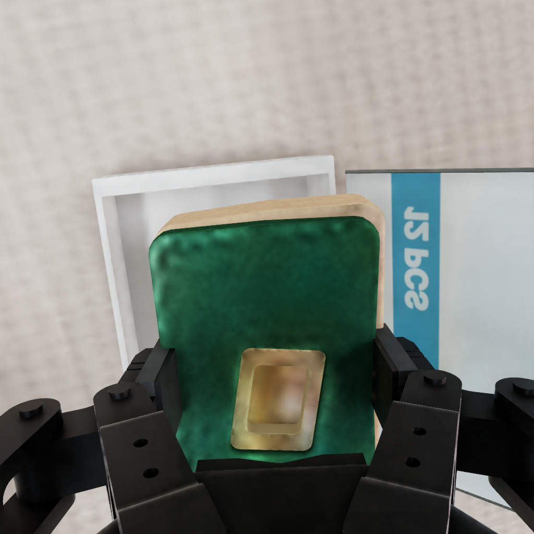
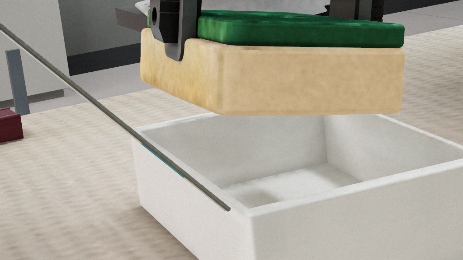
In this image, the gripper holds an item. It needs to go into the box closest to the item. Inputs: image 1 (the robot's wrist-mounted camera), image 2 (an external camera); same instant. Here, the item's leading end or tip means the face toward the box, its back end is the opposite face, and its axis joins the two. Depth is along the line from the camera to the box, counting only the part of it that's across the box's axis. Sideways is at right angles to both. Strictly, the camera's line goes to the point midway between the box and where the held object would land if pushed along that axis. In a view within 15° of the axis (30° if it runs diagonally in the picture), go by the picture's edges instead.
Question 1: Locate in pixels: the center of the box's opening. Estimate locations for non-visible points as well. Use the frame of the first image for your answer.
(236, 339)

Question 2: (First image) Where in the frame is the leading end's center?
(272, 353)

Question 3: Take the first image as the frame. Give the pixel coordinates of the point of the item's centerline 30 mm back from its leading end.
(273, 399)

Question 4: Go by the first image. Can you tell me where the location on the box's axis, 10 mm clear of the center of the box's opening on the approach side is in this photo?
(239, 348)

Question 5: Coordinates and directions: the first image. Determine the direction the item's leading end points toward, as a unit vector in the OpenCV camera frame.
[-0.01, -0.29, 0.96]

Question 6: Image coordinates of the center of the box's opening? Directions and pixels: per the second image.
(290, 140)

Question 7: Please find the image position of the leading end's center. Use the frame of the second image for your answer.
(259, 95)

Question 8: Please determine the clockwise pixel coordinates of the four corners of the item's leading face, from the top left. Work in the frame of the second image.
(131, 79), (288, 80), (419, 115), (219, 117)

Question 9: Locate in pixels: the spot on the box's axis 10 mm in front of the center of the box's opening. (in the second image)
(287, 115)

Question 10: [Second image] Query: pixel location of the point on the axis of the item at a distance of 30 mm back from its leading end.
(263, 15)

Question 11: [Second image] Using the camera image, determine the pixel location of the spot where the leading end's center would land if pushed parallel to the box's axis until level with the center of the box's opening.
(265, 146)

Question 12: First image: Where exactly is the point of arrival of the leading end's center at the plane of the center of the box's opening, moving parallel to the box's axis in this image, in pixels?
(262, 334)

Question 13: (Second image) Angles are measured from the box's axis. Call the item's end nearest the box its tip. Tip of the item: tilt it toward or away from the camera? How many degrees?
Away, 7°

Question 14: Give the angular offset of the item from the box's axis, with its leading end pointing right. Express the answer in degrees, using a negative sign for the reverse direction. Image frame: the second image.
-8

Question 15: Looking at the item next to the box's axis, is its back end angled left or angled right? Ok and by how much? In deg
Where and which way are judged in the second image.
Right, 8 deg

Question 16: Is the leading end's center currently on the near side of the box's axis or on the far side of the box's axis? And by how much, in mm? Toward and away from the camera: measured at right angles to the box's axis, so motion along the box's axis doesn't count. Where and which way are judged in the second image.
Near side, 4 mm

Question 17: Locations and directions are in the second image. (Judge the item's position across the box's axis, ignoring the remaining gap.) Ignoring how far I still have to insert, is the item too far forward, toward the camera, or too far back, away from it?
It's too far forward.

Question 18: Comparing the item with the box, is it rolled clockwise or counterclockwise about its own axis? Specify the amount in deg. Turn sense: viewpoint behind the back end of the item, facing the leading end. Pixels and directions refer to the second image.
Clockwise, 1 deg

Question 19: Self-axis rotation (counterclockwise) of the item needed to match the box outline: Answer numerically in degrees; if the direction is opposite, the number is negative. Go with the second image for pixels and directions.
1
